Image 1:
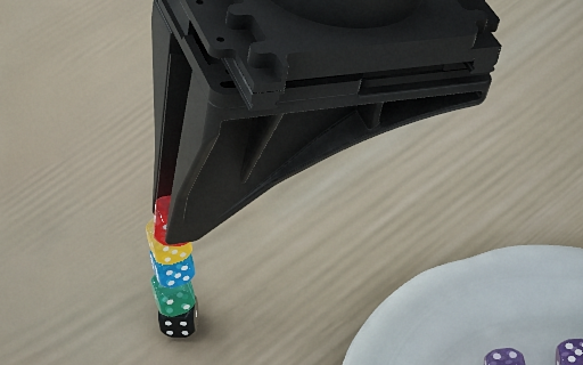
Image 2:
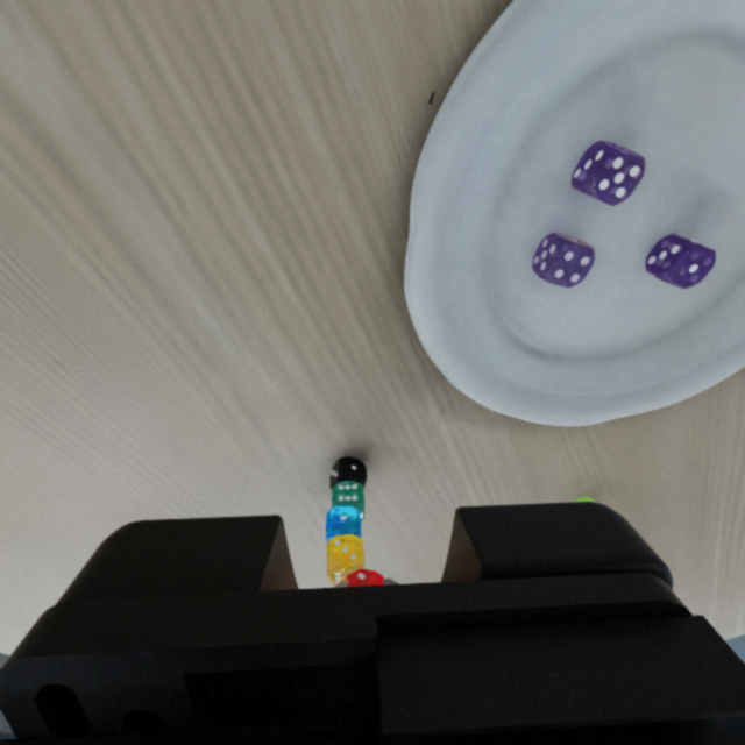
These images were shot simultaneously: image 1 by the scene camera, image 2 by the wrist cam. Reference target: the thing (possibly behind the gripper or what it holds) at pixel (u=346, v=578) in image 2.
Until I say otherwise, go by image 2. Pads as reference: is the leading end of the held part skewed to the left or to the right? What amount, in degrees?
Unclear from this view: somewhere between 30.0 degrees left and 27.0 degrees right. A closer look or another angle would help.
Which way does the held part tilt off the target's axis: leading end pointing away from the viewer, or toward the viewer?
Away
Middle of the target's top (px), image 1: (166, 226)
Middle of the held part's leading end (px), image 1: (172, 234)
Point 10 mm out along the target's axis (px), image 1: (163, 207)
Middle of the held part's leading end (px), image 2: (363, 581)
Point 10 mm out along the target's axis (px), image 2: (346, 606)
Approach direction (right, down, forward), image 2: [-0.06, -0.57, 0.82]
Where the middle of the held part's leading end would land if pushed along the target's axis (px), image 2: (363, 576)
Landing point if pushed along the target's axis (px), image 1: (172, 237)
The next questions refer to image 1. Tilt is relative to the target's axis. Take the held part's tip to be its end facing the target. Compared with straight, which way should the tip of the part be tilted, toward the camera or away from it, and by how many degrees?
Away from the camera, 3.1°
